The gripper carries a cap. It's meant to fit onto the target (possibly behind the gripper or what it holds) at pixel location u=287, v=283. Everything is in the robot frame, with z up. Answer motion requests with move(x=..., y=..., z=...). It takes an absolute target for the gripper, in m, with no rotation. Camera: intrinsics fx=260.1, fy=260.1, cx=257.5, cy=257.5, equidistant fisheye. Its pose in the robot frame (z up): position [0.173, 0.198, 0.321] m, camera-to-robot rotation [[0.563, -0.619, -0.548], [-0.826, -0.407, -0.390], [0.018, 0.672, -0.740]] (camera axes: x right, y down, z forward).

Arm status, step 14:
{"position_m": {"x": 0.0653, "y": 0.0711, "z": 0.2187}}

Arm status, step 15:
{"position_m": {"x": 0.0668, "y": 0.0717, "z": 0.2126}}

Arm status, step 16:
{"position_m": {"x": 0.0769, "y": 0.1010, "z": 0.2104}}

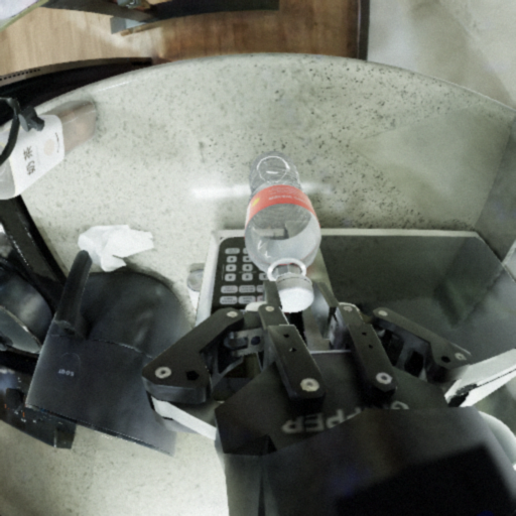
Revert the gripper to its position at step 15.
move(x=0.0668, y=0.0717, z=0.2126)
